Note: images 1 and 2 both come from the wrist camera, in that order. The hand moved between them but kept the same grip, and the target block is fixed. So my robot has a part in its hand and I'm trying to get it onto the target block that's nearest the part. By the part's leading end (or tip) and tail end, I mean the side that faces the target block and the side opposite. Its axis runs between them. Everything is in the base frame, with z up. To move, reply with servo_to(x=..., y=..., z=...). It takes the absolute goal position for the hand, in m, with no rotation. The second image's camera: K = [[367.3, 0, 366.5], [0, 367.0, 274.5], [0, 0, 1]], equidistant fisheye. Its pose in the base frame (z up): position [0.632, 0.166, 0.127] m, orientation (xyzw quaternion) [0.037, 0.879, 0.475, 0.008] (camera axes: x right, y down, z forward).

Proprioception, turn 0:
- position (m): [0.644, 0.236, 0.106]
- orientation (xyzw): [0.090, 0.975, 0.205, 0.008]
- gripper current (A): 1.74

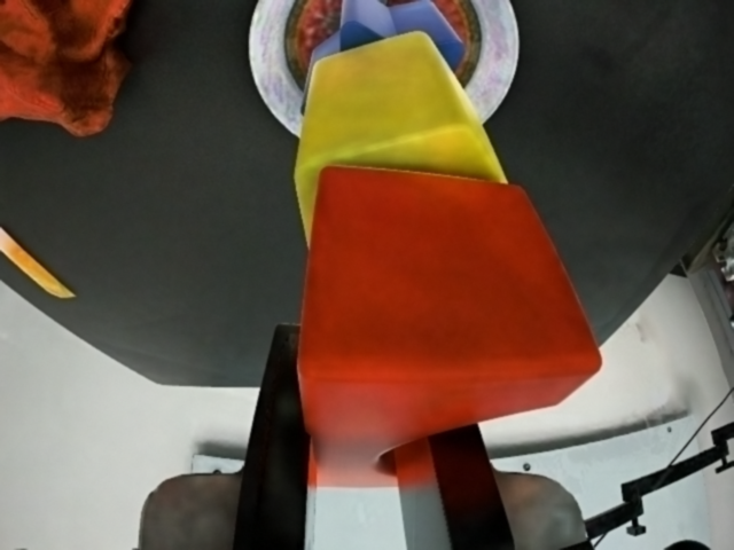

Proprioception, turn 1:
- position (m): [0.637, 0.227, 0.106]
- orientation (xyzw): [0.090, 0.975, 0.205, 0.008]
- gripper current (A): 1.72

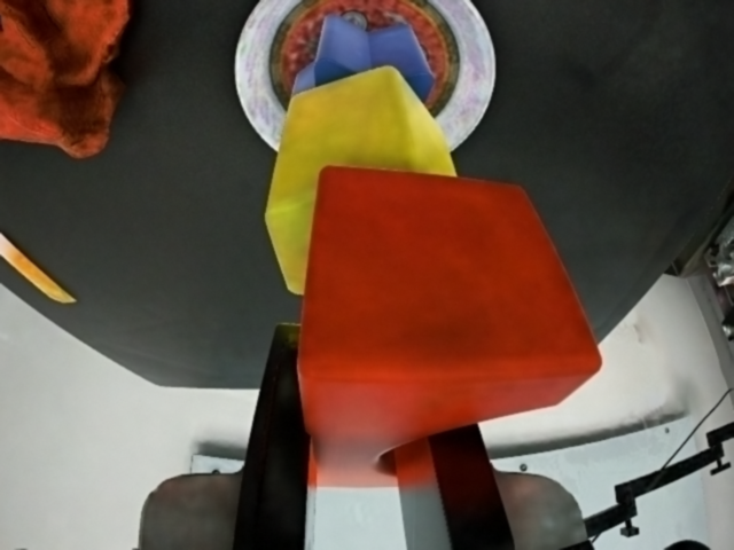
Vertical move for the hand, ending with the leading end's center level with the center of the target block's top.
servo_to(x=0.637, y=0.227, z=0.099)

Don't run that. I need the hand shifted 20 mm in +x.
servo_to(x=0.657, y=0.227, z=0.106)

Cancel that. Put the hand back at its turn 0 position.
servo_to(x=0.644, y=0.236, z=0.106)

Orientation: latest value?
[0.090, 0.975, 0.205, 0.008]
